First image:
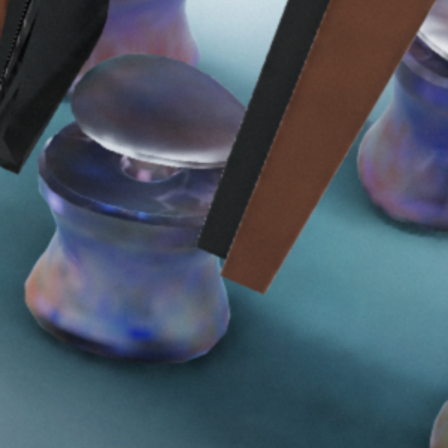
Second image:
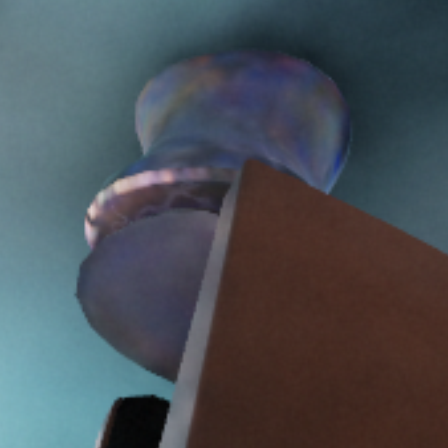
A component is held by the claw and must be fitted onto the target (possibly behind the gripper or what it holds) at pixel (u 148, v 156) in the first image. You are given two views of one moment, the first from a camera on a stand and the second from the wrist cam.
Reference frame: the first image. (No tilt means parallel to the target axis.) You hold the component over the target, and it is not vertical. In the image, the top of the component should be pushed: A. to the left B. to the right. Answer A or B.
A
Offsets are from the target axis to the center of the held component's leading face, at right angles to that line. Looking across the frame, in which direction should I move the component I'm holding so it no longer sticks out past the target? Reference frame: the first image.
To the left.
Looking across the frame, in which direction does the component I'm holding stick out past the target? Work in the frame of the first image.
To the right.
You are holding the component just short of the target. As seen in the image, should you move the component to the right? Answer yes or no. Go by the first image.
No
